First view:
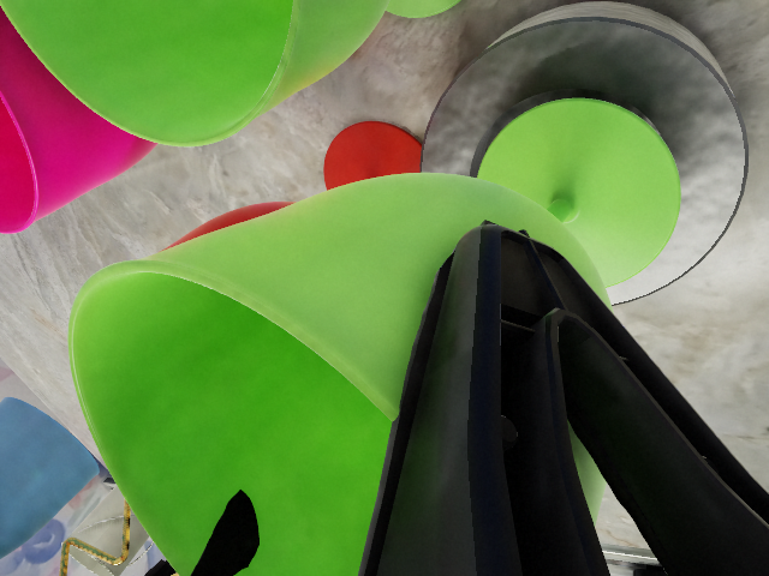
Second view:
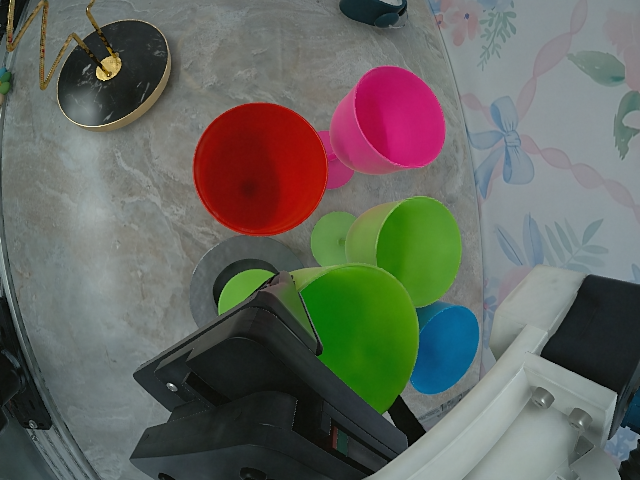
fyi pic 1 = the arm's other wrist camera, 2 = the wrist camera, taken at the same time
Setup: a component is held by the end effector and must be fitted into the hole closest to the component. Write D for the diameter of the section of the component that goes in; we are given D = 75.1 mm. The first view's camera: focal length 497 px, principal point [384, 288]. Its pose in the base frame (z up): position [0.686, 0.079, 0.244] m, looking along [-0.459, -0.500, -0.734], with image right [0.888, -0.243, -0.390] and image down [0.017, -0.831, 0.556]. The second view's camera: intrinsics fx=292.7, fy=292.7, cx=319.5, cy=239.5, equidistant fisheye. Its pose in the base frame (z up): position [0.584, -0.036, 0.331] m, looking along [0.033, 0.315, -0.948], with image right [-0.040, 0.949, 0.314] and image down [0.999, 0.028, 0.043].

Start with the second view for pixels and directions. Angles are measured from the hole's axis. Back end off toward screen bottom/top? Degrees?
Toward screen top, 7.3°
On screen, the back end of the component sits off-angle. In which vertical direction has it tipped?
Up
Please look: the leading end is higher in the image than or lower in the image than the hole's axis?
Lower
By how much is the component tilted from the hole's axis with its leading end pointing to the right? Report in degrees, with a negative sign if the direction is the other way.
-9.2
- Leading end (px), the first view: [568, 201]
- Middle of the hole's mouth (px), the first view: [562, 187]
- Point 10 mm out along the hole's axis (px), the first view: [559, 197]
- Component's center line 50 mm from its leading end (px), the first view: [525, 247]
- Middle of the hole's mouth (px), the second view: [250, 297]
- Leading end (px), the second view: [256, 308]
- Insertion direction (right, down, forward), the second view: [-0.31, -0.04, 0.95]
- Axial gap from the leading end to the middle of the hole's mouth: 22.4 mm
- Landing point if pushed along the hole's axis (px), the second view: [254, 302]
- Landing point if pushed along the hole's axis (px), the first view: [574, 178]
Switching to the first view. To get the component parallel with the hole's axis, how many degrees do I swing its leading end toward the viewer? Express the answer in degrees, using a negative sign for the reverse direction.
6.2
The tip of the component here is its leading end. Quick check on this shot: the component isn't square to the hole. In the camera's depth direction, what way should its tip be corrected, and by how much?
Toward the camera, 6.2°
